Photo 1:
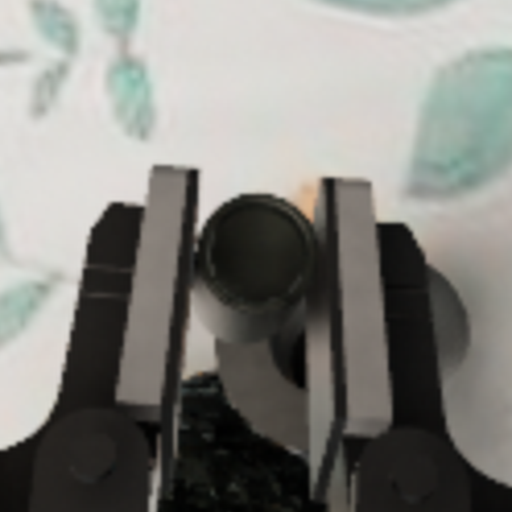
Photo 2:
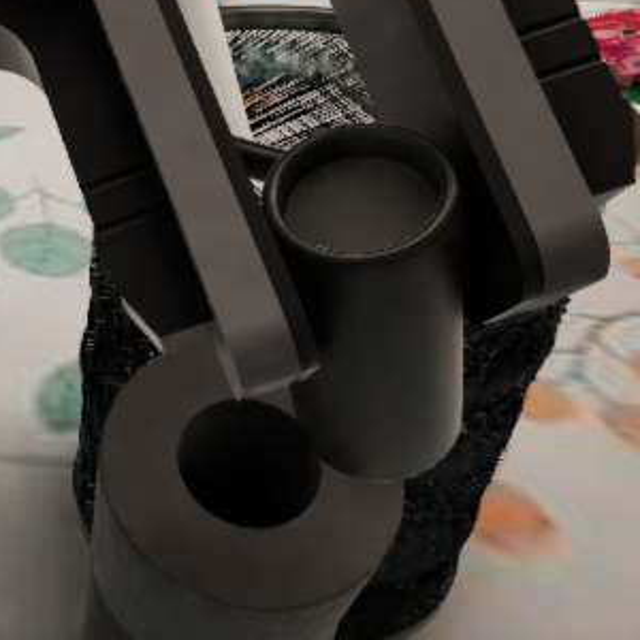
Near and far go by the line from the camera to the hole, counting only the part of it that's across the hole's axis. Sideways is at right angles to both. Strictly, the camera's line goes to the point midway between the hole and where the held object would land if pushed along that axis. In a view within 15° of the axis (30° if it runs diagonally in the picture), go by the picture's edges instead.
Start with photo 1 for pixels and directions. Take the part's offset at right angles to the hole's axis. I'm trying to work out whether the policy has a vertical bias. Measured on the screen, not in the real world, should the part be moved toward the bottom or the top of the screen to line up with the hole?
Bottom
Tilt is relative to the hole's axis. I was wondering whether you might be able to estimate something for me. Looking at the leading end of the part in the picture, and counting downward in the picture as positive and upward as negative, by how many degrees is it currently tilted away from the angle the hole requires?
-5°
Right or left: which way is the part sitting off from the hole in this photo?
left
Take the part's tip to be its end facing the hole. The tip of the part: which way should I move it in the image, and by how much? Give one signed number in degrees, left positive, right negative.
-15°
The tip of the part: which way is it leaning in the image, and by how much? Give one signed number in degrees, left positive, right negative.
15°
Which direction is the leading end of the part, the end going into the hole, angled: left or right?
left
